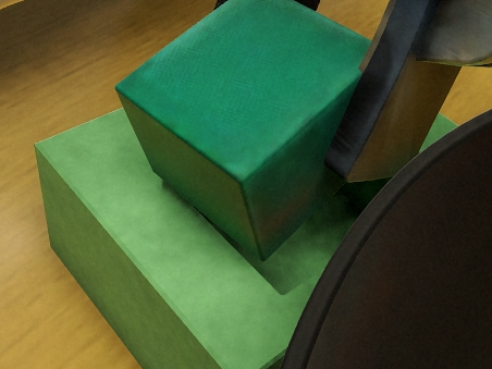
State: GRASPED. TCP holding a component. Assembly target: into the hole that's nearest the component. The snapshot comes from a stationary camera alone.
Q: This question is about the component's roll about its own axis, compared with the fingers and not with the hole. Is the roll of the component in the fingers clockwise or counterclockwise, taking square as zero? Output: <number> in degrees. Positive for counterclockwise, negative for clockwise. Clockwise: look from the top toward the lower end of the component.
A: 3
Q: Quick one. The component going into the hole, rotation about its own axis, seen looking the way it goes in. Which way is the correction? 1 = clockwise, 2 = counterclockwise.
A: 1
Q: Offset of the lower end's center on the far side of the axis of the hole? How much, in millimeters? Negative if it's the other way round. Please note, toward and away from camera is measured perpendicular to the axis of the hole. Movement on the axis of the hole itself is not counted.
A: 2
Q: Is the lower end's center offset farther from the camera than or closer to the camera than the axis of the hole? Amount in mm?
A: Farther, 2 mm
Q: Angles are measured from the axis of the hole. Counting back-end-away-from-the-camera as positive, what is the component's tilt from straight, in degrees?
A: -11 degrees
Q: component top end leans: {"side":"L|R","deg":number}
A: {"side":"L","deg":11}
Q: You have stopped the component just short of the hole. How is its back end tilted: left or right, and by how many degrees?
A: Left, 11°
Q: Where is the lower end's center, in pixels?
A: [271, 155]
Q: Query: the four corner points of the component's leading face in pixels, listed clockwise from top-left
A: [150, 171], [275, 67], [391, 139], [264, 266]
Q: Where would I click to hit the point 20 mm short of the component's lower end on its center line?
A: [255, 84]
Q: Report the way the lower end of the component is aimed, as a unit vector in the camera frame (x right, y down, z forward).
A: [0.10, 0.67, 0.74]
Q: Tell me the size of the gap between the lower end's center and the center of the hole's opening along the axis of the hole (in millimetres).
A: 7 mm
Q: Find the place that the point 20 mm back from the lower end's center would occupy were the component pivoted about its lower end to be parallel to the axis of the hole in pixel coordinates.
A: [280, 70]
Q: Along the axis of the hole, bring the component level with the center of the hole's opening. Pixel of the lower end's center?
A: [268, 181]
